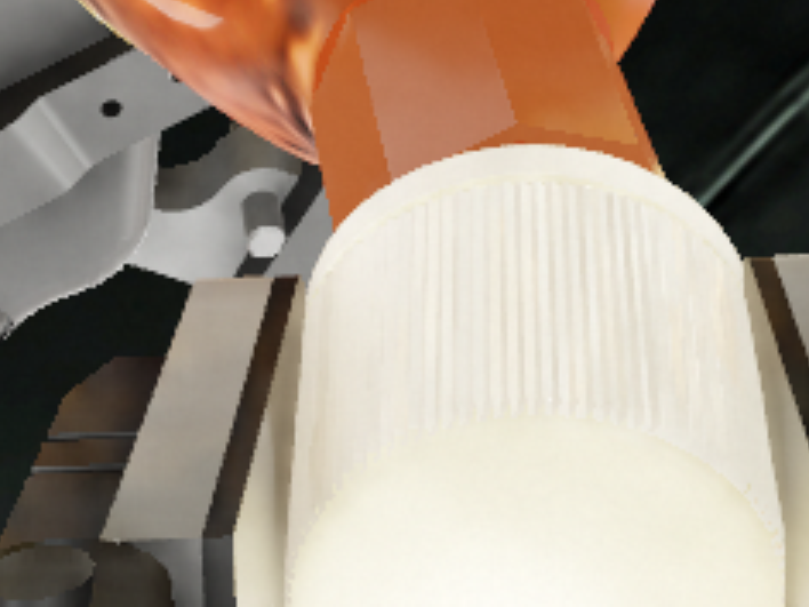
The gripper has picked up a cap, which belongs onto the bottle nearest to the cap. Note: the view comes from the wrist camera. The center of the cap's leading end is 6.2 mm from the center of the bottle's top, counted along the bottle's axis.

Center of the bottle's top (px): x=521, y=264
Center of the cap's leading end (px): x=531, y=322
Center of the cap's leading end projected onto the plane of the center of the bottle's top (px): x=512, y=261

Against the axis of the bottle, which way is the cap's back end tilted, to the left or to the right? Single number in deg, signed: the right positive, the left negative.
-11

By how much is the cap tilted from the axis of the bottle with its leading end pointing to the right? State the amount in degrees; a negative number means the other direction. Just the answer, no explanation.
11

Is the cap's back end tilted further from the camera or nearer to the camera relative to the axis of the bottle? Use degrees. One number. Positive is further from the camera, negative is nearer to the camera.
-5
